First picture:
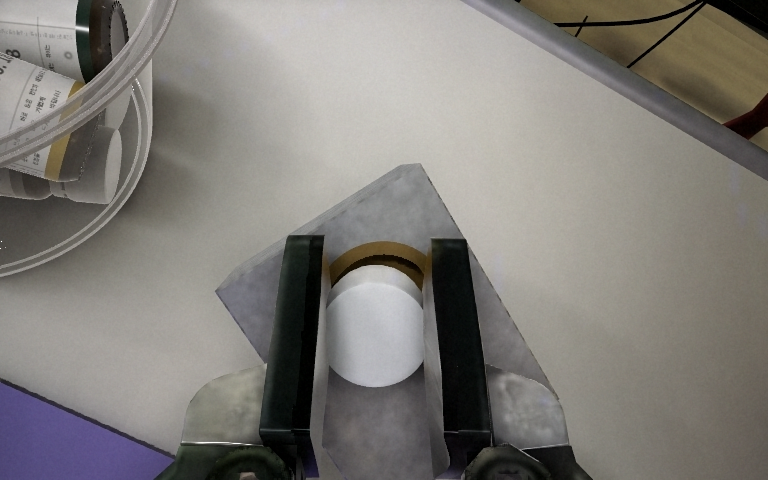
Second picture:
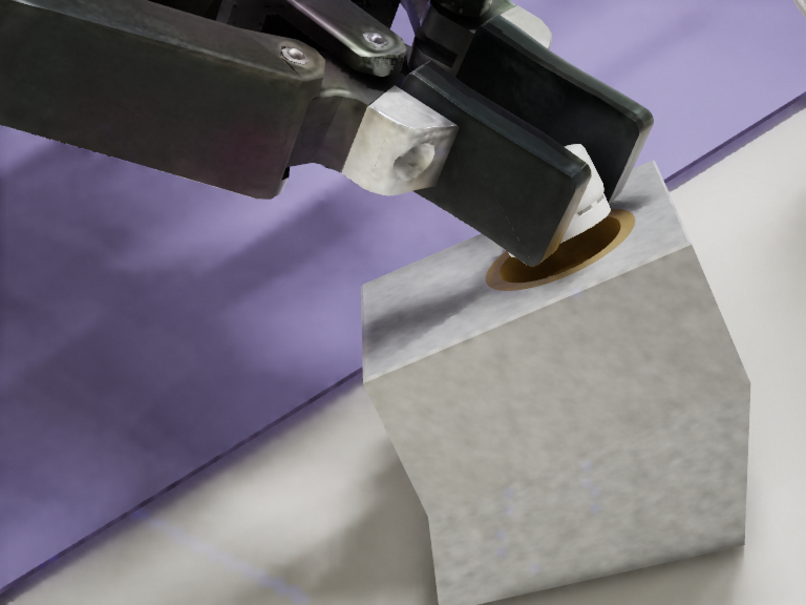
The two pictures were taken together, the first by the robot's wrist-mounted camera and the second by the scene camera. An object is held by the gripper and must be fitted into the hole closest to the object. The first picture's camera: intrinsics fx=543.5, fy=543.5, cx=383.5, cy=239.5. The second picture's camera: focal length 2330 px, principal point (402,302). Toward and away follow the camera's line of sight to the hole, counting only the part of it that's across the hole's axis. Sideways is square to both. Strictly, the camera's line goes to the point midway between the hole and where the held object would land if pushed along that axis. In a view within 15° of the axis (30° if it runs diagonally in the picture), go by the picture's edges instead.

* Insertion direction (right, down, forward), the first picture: [-0.12, -0.12, 0.99]
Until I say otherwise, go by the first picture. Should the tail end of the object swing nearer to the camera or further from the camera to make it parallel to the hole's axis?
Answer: Nearer
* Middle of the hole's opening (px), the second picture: (559,249)
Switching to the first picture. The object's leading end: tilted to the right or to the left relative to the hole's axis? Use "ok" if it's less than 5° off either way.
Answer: Right
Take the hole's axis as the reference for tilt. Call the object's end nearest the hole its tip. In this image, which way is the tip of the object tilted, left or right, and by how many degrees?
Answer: Right, 9 degrees
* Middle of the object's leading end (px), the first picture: (376,311)
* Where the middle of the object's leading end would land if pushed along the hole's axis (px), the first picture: (374,308)
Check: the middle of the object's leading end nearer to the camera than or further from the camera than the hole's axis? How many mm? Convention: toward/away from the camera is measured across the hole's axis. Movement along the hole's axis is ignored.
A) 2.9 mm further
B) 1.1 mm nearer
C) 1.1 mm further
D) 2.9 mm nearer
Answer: B
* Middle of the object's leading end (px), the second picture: (560,232)
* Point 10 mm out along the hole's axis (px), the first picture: (388,322)
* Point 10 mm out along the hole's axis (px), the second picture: (539,202)
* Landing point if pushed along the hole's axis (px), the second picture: (565,244)
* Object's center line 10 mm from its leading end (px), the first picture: (375,329)
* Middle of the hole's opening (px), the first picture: (382,310)
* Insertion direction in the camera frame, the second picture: [0.41, 0.85, 0.32]
